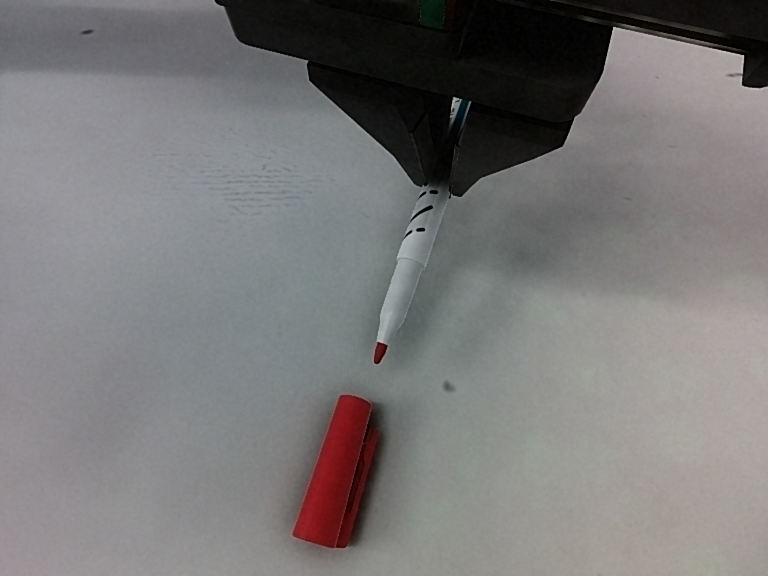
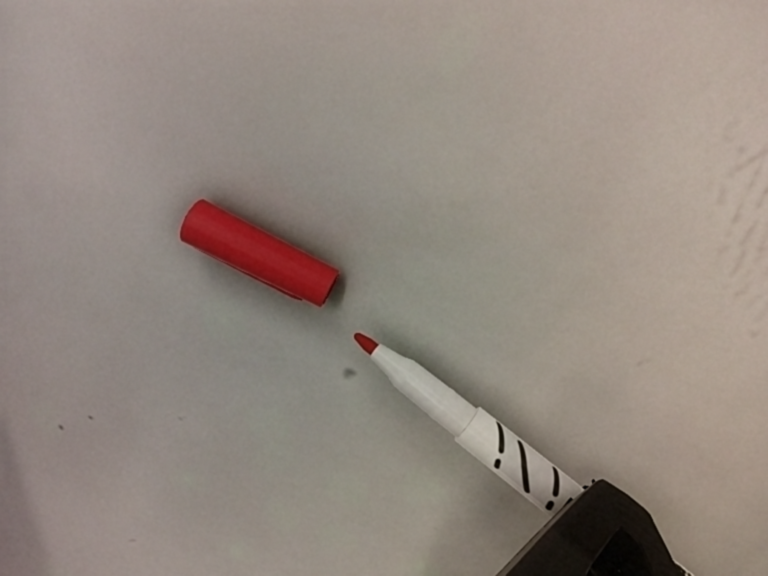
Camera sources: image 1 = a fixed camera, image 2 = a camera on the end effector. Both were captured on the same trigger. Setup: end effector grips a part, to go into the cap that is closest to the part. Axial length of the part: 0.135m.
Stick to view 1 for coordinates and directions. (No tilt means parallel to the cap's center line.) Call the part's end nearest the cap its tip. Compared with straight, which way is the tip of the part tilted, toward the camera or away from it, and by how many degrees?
Away from the camera, 14°
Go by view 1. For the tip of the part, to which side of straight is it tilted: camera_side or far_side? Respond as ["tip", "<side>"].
["tip", "far_side"]
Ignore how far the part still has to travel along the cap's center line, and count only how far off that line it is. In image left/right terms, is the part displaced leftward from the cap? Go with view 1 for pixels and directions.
No
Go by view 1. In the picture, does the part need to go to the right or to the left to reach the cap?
It needs to go to the left.
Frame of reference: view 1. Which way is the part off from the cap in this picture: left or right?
right
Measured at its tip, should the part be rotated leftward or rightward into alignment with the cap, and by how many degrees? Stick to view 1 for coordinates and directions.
Rightward, 3°
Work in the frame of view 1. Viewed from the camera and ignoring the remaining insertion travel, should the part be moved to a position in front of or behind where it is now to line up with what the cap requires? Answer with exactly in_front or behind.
behind
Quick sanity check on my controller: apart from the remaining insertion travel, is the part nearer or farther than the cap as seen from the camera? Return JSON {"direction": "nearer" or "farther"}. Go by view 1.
{"direction": "nearer"}
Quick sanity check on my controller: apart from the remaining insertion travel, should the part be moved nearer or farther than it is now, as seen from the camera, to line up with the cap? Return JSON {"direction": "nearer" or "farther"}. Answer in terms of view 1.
{"direction": "farther"}
